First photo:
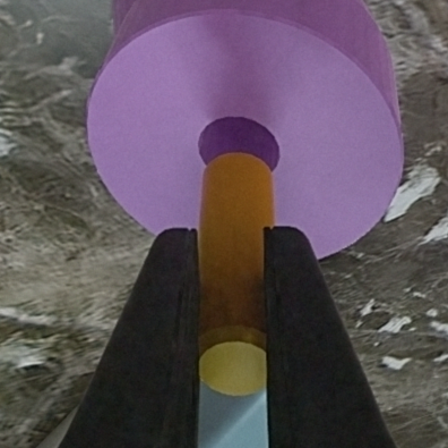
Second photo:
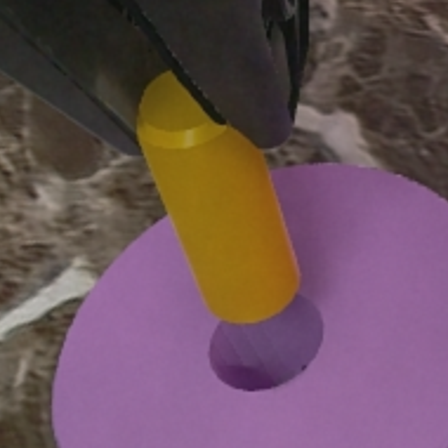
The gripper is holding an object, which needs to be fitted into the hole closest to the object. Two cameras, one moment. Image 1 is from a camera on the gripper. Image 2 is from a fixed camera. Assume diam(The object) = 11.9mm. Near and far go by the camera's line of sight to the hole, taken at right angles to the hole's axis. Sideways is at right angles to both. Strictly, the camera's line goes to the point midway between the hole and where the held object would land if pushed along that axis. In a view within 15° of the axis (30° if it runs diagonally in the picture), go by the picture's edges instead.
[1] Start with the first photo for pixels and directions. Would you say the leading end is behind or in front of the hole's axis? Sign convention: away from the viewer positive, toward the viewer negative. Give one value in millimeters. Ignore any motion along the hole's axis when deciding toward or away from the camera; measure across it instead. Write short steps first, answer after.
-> The first photo: leading end at [237, 175], hole at [238, 149]
The second photo: leading end at [252, 289], hole at [265, 339]
Let g be the gap along the axis, d the offset away from the first photo's camera, and s the offset to the right in the first photo
s ≈ 0.6 mm
In the first photo it looks 4.0 mm out along the axis: 0.69 g + 0.73 d = 4.0
In the second photo it looks 6.0 mm out along the axis: 0.66 g - 0.55 d - 0.51 s = 6.0
Solving: g = 7.9 mm, d = -2.0 mm
=> -2.0
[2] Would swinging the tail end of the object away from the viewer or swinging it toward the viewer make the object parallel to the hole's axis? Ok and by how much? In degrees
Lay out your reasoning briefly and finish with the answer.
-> Leading end at [237, 175]
30 mm back along its center line: [236, 353]
If it were straight, that would be at [208, 353]
The difference has a component of 5.7 px toward the viewer
At about 5.27 px/mm, that's 5.7 / 5.27 = 1.1 mm
Its tail end leans asin(1.1 / 30) = 2° that way, so its leading end points away from the viewer
=> 2° away
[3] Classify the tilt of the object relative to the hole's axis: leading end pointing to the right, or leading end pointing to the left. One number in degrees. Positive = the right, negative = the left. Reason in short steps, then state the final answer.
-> Leading end at [237, 175]
30 mm back along its center line: [236, 353]
If it were straight, that would be at [208, 353]
The difference has a component of 27.6 px to the right
At about 7.87 px/mm, that's 27.6 / 7.87 = 3.5 mm
Its tail end leans asin(3.5 / 30) = 7° that way, so its leading end points to the left
=> -7
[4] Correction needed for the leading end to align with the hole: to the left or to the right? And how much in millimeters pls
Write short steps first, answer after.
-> Leading end at [237, 175], hole at [238, 149]
Gap along the axis ≈ 7.9 mm
Pushed straight in, it lands at [243, 142]
Its miss has a component of 3.1 px to the right
Scale that way ≈ 5.63 px/mm
Offset = 3.1 / 5.63 = 0.6 mm
=> 0.6 mm left
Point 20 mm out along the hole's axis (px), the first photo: [222, 245]
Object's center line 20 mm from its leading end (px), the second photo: [212, 176]
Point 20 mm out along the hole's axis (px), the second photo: [206, 238]
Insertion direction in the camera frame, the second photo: [0.32, 0.60, 0.73]
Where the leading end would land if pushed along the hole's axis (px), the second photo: [274, 327]
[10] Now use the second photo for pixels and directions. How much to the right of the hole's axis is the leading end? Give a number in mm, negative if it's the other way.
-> +1.7
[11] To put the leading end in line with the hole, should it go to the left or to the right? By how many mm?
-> 1.7 mm left
